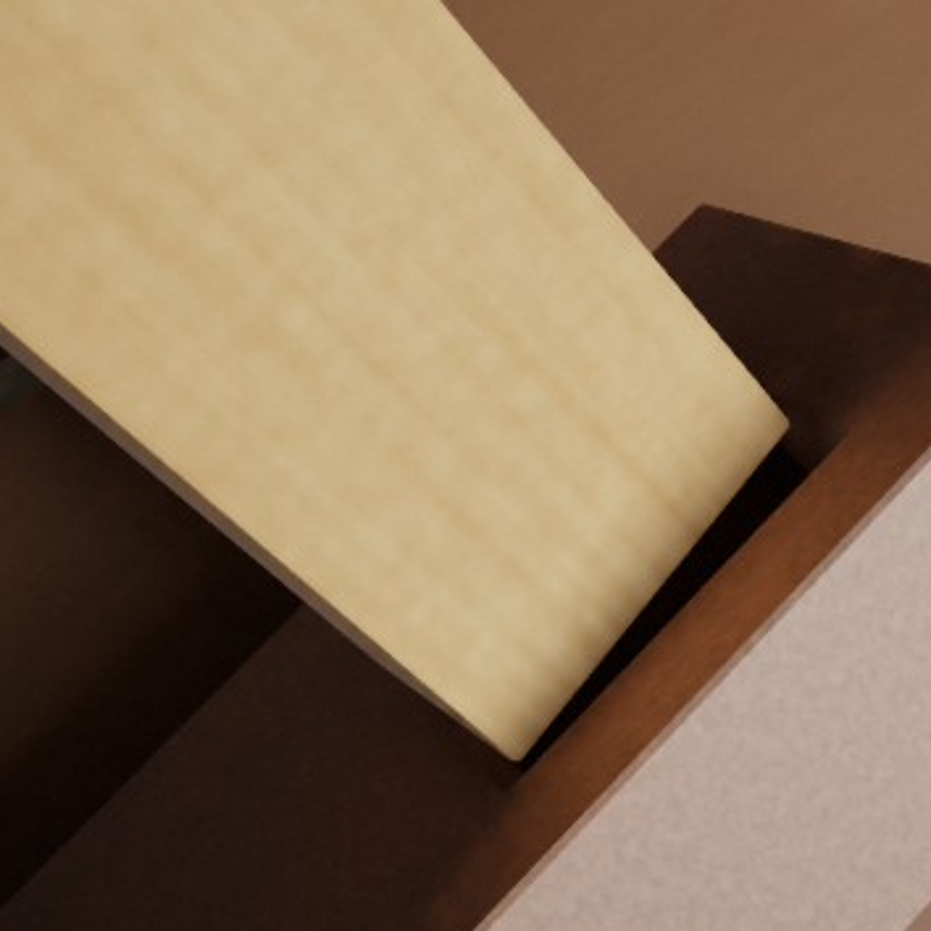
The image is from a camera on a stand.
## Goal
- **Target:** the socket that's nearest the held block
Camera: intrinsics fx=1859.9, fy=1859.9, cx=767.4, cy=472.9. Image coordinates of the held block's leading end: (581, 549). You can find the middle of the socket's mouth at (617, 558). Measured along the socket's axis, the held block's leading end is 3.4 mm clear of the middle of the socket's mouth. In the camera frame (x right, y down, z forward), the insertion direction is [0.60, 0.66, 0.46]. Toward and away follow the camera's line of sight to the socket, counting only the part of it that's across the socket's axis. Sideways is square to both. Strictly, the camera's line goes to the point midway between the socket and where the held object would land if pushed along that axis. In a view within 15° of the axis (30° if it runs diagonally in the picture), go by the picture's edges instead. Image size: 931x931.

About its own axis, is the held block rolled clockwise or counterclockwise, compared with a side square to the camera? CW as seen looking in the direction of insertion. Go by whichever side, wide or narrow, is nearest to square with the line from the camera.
counterclockwise
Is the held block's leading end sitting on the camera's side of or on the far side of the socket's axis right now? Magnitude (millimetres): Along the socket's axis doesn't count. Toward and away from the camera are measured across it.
camera's side, 0.3 mm
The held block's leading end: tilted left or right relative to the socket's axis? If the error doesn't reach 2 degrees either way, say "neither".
neither
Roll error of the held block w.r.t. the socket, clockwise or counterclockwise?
counterclockwise
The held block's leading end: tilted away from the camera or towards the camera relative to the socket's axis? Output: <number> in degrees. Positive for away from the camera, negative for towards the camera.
9
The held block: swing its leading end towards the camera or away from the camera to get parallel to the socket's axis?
towards
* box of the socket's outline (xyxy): [410, 364, 852, 795]
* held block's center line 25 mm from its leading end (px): (408, 376)
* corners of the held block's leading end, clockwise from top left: (634, 366), (795, 424), (519, 767), (381, 666)
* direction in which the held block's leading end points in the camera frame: [0.53, 0.61, 0.59]
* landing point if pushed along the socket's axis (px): (605, 573)
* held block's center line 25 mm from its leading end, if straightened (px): (395, 363)
